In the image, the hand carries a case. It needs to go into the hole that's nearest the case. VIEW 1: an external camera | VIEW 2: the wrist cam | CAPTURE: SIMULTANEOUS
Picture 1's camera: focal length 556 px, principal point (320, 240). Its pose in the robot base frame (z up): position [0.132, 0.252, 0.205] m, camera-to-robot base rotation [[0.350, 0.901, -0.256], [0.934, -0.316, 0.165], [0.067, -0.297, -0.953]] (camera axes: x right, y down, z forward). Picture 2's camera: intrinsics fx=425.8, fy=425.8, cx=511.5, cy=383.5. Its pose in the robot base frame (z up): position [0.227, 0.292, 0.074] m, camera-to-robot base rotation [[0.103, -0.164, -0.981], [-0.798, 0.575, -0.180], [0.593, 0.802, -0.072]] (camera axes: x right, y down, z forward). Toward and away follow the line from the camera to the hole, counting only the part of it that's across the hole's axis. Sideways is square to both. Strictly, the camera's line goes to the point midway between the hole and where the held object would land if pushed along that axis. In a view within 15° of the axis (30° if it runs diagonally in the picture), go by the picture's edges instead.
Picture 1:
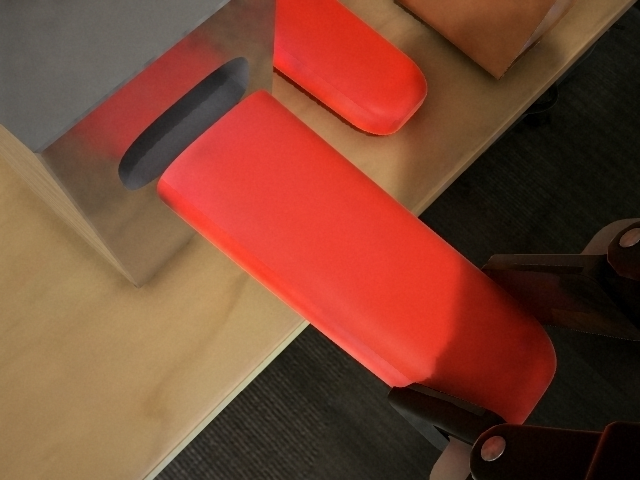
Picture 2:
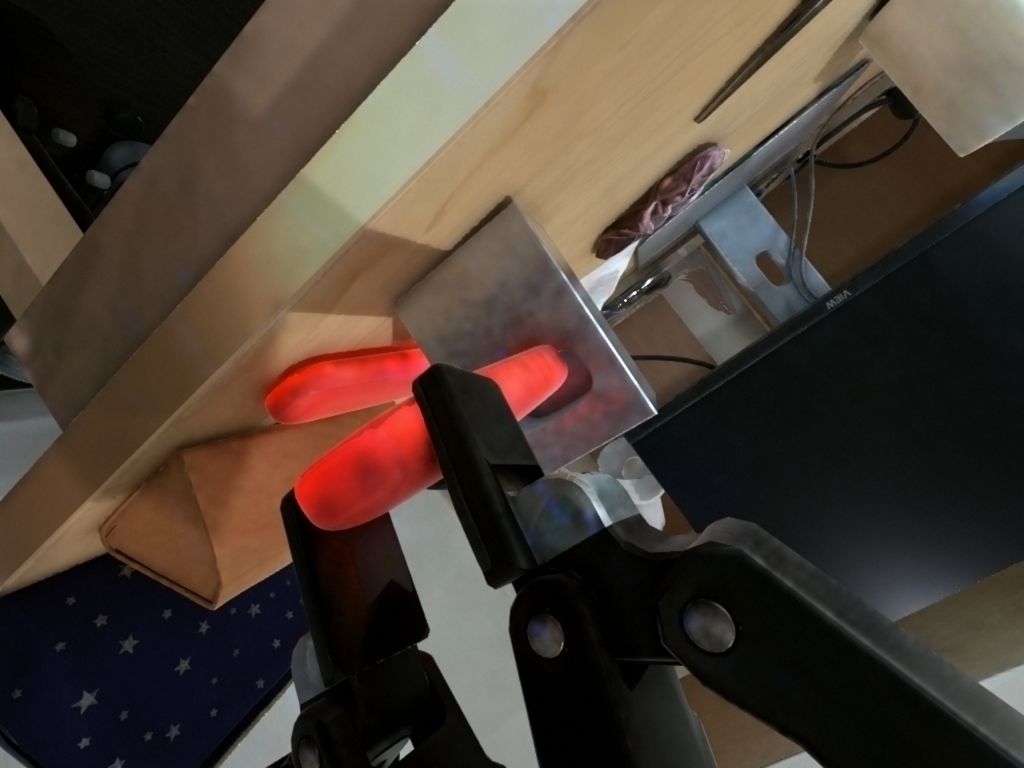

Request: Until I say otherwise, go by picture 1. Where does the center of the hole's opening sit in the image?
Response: (188, 123)
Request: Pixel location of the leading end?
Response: (215, 144)
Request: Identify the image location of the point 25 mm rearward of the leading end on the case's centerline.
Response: (283, 200)
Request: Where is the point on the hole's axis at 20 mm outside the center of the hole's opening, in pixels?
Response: (244, 169)
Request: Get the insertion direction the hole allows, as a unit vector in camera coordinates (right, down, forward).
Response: [-0.76, -0.63, 0.14]
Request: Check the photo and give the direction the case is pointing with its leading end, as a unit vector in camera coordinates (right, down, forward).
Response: [-0.76, -0.63, 0.16]
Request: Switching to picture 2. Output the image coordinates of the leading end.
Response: (518, 386)
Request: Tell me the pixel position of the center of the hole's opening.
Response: (538, 395)
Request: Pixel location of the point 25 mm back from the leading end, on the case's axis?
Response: (499, 397)
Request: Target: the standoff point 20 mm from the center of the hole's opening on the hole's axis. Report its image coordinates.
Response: (525, 404)
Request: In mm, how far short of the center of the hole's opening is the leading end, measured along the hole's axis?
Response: 6.2 mm
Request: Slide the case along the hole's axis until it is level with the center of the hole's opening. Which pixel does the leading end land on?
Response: (522, 383)
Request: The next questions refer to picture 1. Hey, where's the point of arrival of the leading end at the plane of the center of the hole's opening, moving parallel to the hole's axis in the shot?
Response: (199, 131)
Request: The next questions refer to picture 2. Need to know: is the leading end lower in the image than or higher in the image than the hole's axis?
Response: Higher
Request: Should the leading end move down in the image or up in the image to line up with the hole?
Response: Down
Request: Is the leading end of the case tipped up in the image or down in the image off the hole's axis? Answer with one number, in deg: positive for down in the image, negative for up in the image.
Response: -1
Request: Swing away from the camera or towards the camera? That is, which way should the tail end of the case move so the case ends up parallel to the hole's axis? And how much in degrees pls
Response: 0°
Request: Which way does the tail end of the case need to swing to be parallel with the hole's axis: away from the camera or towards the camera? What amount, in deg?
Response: 0°
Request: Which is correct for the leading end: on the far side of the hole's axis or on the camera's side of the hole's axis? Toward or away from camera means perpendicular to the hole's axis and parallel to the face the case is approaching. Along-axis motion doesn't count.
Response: Far side
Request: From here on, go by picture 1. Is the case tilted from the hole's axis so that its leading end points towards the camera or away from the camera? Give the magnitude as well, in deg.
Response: 1° away
